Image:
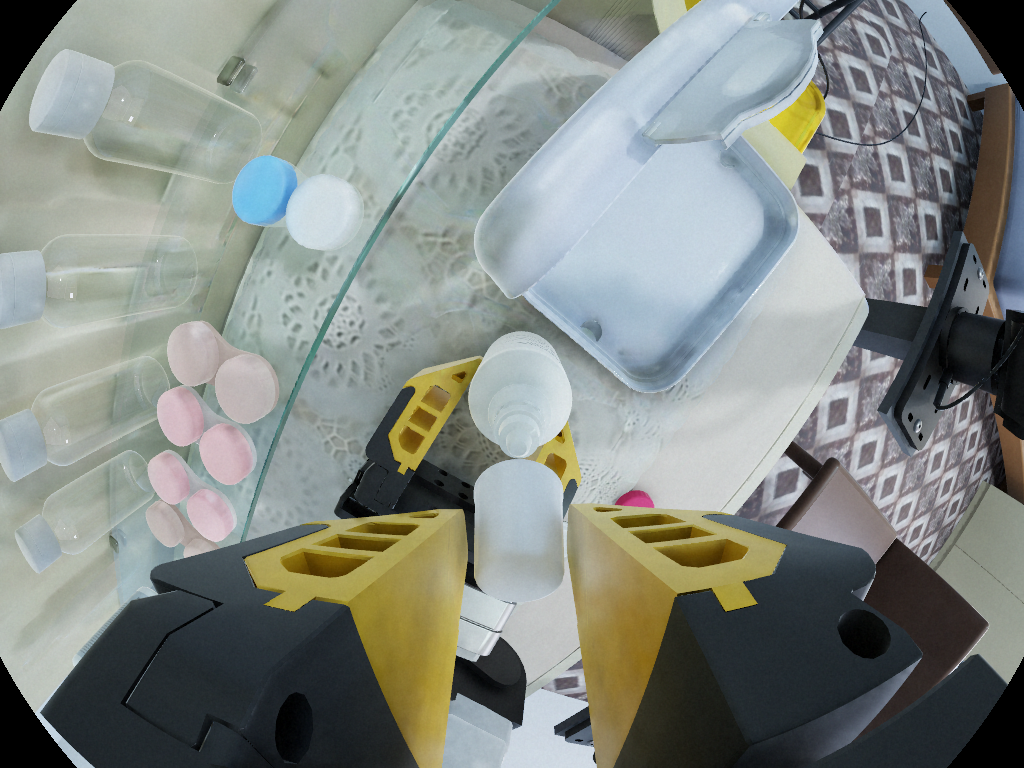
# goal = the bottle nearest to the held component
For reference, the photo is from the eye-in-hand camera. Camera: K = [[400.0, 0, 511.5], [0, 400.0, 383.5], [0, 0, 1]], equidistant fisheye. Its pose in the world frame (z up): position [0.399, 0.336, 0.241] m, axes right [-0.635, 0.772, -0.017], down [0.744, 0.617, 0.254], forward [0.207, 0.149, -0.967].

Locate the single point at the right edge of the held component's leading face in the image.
(562, 493)
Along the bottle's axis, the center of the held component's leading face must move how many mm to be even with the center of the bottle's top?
14.3 mm
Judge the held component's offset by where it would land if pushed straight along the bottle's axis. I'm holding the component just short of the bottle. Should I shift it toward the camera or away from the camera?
I should shift it toward the camera.
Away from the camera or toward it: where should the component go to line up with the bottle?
Toward it
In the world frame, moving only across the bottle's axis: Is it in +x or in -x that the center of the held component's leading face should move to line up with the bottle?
-x
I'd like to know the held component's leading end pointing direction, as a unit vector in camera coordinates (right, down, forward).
[0.01, -0.43, 0.90]
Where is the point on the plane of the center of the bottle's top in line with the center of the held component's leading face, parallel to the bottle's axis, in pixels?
(518, 470)
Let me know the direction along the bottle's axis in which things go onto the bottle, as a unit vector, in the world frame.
[0.00, 0.00, -1.00]
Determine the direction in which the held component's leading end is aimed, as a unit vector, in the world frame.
[-0.14, -0.12, -0.98]
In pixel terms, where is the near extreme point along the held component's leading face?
(518, 457)
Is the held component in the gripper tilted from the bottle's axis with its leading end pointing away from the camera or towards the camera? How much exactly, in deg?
towards, 11°
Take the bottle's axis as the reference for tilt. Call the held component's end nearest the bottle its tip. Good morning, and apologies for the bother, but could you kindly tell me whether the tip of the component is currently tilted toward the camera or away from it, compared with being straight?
Toward
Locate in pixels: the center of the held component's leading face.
(518, 493)
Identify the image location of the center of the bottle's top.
(518, 448)
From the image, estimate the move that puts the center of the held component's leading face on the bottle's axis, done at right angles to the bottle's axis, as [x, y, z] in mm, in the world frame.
[-5.8, -4.8, 0.0]
